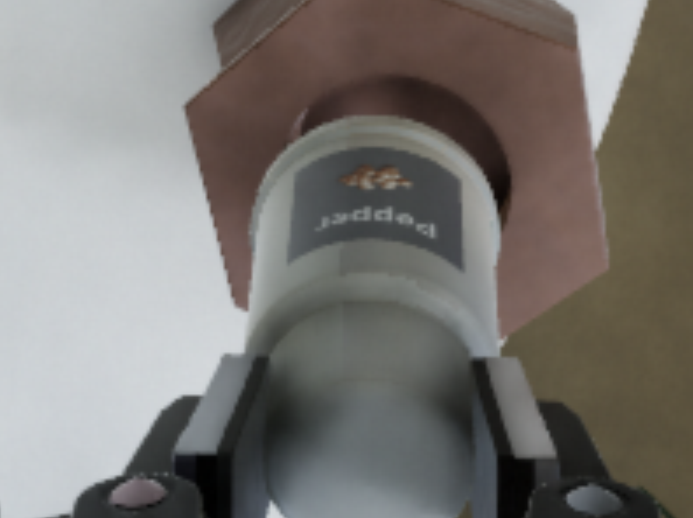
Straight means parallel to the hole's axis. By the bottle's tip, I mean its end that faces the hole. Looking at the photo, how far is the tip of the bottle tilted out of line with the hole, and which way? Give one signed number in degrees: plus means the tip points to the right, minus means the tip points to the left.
-8.5°
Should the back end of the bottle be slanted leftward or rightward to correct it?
It should be slanted leftward.
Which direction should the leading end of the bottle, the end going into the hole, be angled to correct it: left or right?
right
